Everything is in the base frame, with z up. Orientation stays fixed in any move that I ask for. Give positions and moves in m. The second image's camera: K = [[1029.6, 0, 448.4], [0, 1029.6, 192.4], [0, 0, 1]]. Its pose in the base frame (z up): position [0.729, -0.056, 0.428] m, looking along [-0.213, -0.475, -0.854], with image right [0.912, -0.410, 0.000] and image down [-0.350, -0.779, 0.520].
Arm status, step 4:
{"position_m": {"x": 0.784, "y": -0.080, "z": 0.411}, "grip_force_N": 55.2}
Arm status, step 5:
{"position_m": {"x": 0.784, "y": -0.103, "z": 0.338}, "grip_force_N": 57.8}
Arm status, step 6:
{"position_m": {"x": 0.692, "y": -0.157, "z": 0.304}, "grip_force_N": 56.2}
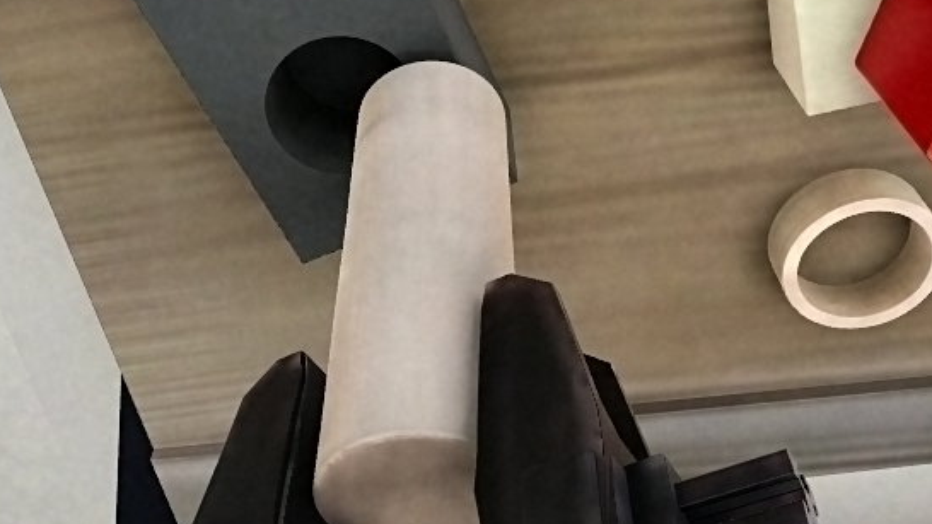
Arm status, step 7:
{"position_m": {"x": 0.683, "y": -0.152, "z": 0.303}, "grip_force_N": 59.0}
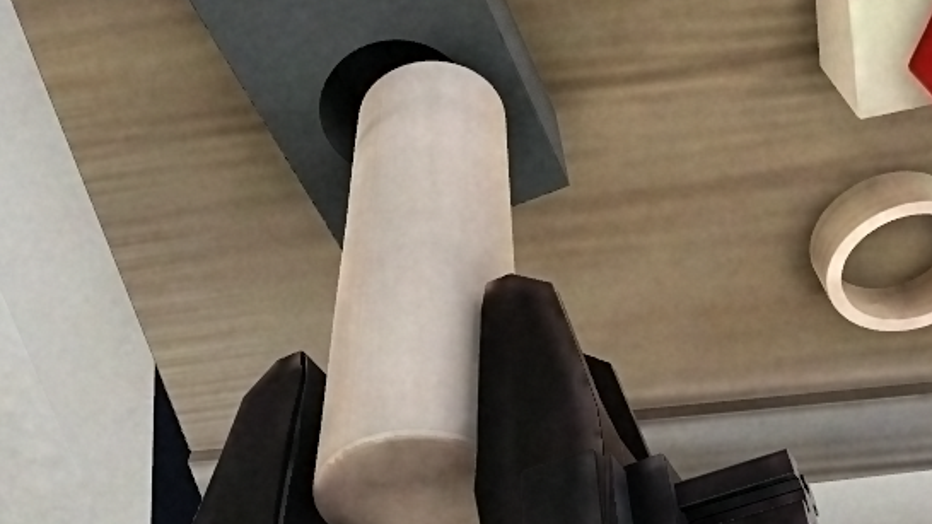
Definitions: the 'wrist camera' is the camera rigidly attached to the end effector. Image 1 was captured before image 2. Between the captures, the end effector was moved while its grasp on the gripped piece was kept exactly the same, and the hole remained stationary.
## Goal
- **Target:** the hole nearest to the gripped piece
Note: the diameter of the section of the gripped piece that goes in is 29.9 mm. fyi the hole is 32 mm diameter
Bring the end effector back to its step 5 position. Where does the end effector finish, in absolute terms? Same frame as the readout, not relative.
{"x": 0.784, "y": -0.103, "z": 0.338}
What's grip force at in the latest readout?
59.0 N
